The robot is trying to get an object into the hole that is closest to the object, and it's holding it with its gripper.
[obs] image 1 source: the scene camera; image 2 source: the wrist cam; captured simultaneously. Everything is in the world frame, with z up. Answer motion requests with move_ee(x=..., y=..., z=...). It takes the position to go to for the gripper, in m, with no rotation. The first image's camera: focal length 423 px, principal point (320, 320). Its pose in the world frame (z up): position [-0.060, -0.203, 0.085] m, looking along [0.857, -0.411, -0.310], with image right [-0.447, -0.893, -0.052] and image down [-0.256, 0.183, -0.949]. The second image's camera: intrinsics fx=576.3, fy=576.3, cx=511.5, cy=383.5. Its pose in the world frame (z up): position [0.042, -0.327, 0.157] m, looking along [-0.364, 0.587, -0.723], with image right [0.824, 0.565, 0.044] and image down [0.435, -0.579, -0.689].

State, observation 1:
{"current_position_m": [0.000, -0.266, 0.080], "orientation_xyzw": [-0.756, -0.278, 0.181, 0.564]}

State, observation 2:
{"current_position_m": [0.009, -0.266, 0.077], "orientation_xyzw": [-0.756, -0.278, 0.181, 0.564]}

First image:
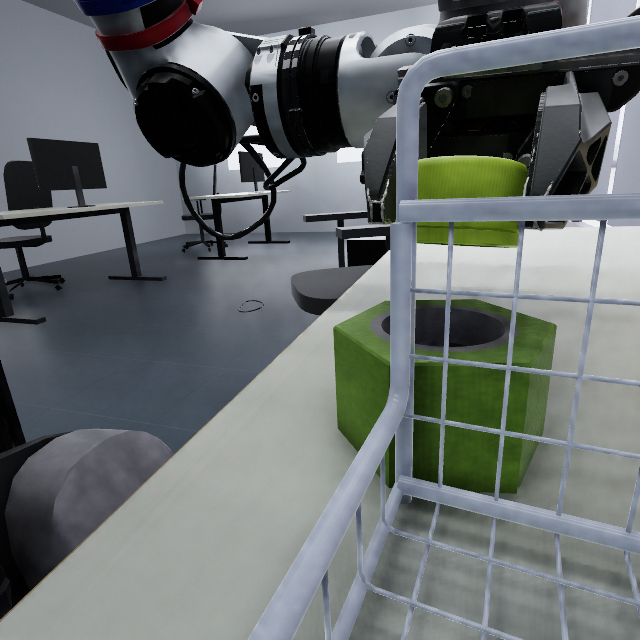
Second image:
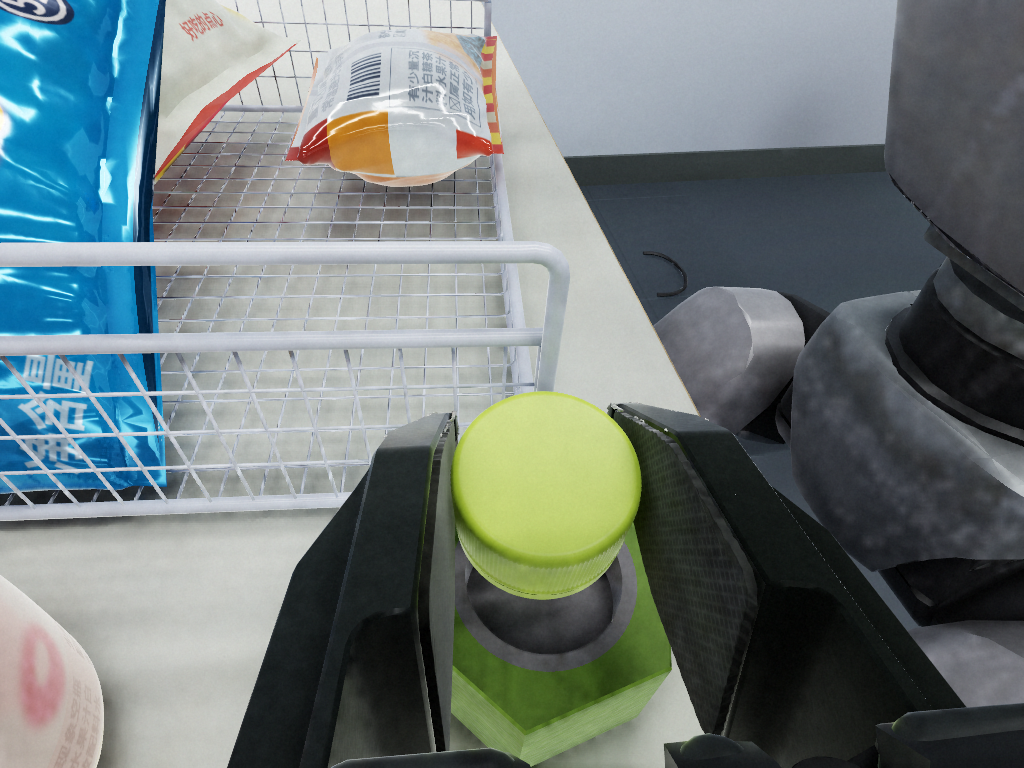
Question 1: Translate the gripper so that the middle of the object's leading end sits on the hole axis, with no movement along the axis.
move_ee(x=0.011, y=-0.265, z=0.077)
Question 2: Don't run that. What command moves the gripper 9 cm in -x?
move_ee(x=-0.081, y=-0.266, z=0.077)
